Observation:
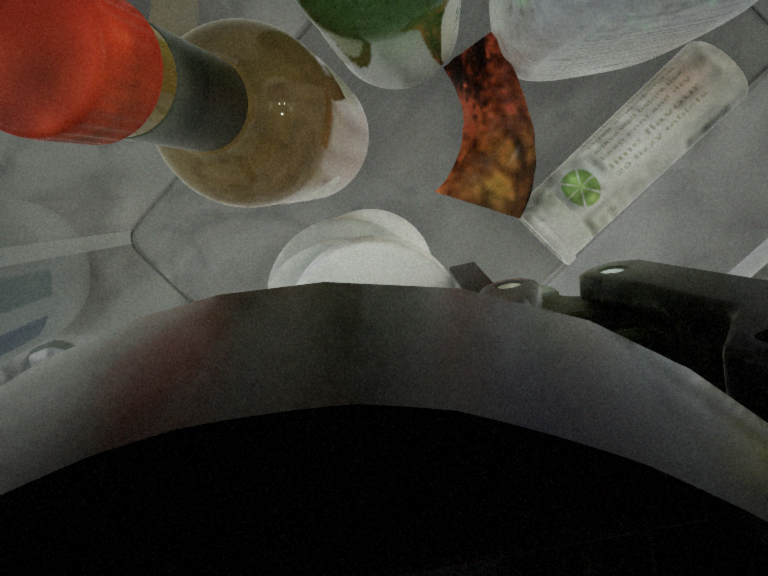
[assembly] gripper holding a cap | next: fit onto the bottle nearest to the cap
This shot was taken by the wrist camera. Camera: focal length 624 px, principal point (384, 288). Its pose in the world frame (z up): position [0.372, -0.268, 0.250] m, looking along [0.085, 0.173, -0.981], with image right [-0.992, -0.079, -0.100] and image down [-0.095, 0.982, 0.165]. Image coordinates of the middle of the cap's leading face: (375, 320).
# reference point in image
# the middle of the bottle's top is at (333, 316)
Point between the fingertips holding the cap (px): (375, 318)
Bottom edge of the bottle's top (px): (334, 386)
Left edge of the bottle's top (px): (262, 314)
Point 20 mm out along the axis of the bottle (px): (319, 332)
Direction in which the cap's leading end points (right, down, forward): [0.00, -0.19, 0.98]
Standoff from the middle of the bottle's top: 4 mm
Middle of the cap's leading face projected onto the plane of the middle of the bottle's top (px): (377, 317)
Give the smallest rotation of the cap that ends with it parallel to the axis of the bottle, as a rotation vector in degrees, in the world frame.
[1, 6, 0]
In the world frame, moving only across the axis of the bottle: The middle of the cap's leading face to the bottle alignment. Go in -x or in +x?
+x
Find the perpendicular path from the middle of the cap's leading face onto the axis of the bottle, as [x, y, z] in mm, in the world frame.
[12.3, 0.8, 0.0]
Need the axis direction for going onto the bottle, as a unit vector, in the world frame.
[0.00, 0.00, -1.00]
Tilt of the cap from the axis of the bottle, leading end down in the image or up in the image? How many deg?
1° up
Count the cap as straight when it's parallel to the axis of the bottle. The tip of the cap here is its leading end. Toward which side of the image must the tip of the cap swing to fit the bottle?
Right
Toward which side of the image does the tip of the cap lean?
Left
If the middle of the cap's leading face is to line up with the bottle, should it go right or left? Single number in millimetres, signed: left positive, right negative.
+12
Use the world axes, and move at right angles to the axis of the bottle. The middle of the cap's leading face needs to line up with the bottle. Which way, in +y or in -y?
+y
